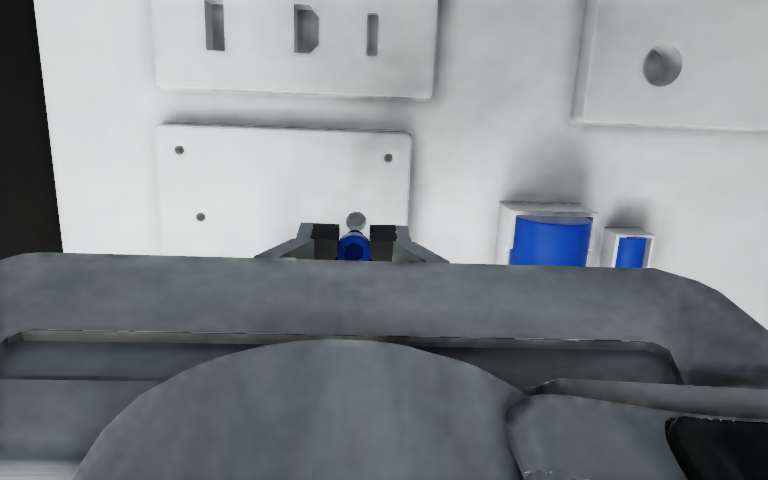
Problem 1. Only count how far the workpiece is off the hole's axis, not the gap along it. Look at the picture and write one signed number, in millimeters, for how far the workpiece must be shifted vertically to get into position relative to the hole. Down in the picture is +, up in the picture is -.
-4.0 mm
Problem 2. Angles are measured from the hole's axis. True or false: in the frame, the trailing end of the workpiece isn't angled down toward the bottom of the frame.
True
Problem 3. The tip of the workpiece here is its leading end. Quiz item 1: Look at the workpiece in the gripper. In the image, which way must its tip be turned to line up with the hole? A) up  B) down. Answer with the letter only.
A
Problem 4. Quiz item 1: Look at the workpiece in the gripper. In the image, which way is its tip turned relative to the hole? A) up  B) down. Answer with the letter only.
B
